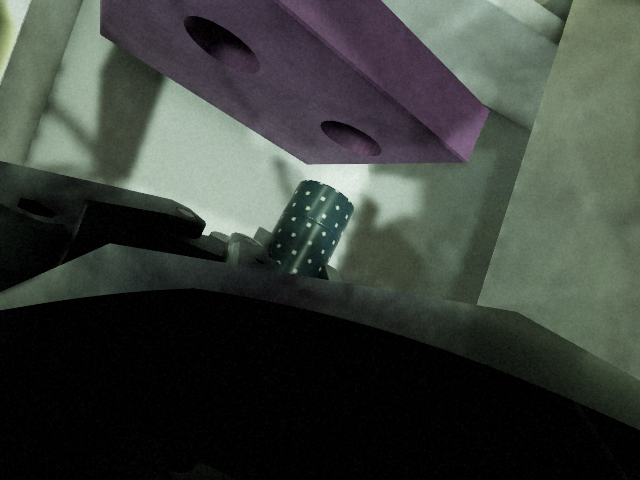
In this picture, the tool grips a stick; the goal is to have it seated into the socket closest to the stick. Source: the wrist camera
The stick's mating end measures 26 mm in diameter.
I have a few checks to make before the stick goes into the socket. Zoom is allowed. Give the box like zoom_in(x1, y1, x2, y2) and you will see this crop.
zoom_in(190, 60, 450, 320)
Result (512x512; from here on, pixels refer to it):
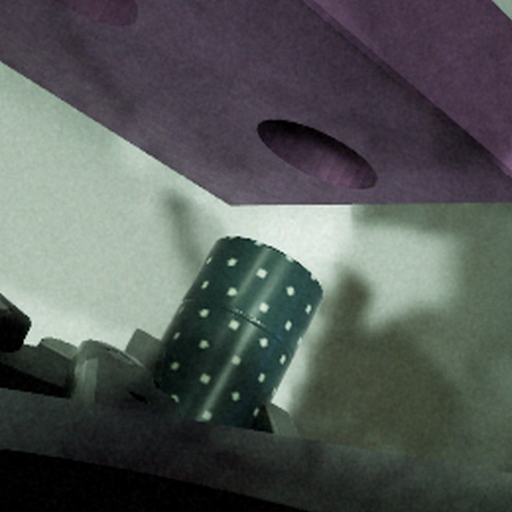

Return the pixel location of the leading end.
(269, 270)

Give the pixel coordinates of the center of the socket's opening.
(316, 156)

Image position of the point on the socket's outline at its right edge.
(376, 184)

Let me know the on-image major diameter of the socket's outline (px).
132 px

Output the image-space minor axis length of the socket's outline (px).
44 px

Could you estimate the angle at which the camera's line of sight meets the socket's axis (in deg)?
71 degrees

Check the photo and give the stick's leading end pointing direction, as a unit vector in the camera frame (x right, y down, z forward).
[0.43, -0.86, 0.27]

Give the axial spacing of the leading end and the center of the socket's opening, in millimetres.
25 mm

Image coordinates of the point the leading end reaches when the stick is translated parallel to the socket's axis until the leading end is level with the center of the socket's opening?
(318, 166)

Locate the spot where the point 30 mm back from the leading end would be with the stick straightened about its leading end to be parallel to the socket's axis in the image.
(208, 399)

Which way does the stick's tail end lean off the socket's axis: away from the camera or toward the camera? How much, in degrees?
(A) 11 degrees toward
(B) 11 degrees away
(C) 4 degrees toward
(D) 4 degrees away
A

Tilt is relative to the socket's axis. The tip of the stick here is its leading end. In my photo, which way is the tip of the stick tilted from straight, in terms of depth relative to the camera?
Away from the camera

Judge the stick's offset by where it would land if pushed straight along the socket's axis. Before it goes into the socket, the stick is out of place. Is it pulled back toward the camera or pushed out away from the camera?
Pushed out

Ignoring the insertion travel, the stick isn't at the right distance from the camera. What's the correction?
Bring it closer to the camera.

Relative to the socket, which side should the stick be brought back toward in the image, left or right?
Left

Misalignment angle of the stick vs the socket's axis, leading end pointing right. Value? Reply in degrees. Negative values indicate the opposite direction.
+2

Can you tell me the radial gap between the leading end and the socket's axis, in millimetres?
6 mm

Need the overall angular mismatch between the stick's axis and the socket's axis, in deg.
12 degrees
